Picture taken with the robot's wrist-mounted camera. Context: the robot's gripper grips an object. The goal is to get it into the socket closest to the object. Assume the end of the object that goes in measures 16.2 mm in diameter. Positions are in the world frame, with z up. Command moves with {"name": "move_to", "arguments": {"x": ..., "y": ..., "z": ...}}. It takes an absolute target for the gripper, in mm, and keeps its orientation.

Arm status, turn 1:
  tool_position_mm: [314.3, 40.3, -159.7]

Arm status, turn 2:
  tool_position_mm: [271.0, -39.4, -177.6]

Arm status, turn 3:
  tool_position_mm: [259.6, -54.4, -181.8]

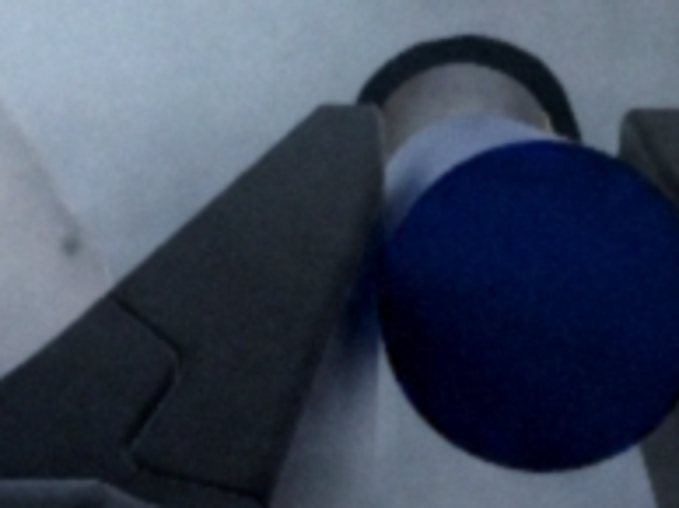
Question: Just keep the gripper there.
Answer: {"name": "move_to", "arguments": {"x": 259.6, "y": -54.4, "z": -181.8}}
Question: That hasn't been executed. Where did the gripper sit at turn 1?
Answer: [314.3, 40.3, -159.7]
